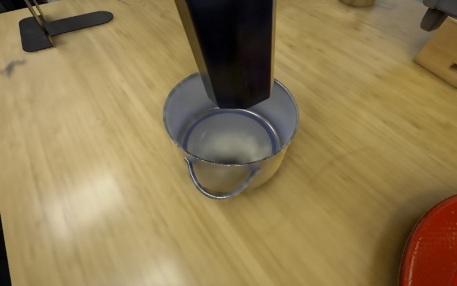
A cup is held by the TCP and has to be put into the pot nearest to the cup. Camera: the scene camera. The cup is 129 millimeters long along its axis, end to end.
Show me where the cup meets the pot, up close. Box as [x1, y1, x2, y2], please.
[70, 0, 340, 270]
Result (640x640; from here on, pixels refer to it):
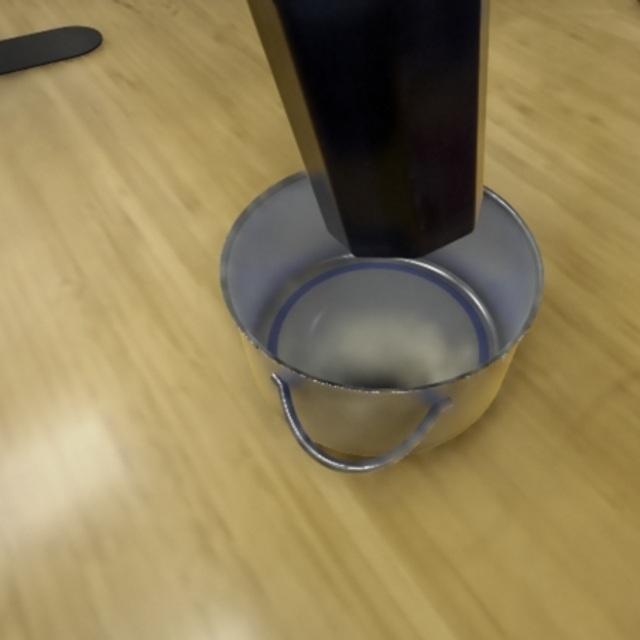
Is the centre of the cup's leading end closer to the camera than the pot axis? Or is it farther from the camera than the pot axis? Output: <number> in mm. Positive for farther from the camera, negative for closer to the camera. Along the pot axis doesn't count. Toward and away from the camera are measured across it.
7.8
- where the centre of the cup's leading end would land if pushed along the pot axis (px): [402, 239]
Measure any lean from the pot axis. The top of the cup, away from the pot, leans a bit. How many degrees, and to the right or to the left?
12° to the left
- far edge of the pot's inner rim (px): [390, 159]
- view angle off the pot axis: 45°
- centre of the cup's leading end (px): [404, 216]
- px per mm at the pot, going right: 2.8
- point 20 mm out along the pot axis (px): [384, 210]
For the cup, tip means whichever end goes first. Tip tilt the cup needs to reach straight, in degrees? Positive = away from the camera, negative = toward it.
+10°
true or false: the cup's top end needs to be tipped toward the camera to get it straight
true
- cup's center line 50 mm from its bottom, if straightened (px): [416, 76]
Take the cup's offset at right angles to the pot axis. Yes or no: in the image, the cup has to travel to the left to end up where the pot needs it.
Yes
